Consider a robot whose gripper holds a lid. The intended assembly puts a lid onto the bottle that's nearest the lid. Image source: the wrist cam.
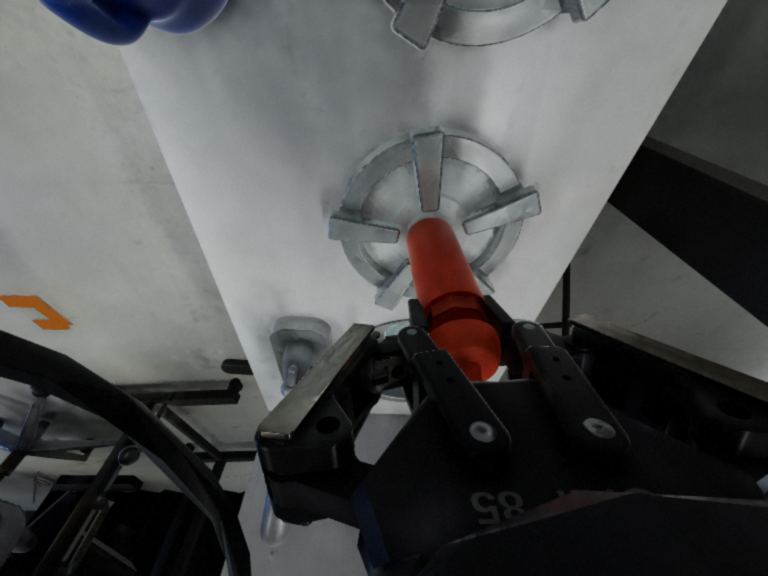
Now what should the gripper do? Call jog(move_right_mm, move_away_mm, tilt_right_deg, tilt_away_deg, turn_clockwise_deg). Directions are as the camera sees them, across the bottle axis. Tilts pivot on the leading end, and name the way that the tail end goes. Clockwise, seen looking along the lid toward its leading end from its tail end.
jog(0.6, 0.0, -1, 5, 0)
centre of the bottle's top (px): x=457, y=326
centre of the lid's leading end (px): x=460, y=346
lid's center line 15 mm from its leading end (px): x=467, y=372
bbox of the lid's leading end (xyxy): [422, 318, 499, 369]
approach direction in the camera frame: [0.00, -0.67, 0.74]
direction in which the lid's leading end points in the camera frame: [0.00, -0.60, 0.80]
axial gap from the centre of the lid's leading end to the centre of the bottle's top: 11.6 mm
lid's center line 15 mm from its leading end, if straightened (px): x=467, y=374
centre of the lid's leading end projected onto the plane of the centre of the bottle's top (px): x=455, y=327
